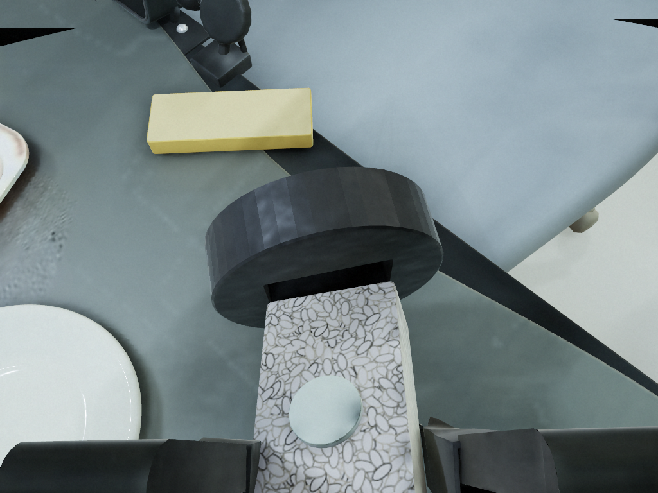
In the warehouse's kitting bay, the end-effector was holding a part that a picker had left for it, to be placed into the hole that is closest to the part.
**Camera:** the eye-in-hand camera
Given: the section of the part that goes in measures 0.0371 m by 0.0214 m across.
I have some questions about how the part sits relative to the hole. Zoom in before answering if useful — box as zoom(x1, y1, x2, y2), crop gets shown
zoom(90, 133, 450, 493)
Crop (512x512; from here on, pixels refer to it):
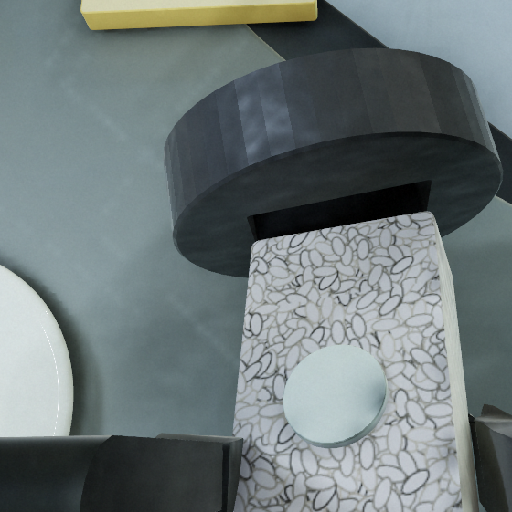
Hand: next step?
Tilt the part's rear end 9.7° right and 19.0° away from the camera, pivoting on its leading end. Roll it 11.9° clockwise, as seen from its rear end. Move the part 0.8 mm left and 2.7 mm away from the camera. Then guide it straight in.
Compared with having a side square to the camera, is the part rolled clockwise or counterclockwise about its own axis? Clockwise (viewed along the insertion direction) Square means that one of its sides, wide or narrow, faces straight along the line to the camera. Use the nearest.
Counterclockwise
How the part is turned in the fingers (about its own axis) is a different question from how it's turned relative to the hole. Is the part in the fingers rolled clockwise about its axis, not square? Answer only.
No
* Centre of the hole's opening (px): (341, 218)
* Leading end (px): (354, 256)
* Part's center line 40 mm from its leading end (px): (355, 443)
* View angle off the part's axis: 52.5°
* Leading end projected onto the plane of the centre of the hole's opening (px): (344, 213)
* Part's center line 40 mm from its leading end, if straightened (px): (399, 458)
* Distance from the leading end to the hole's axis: 2.9 mm
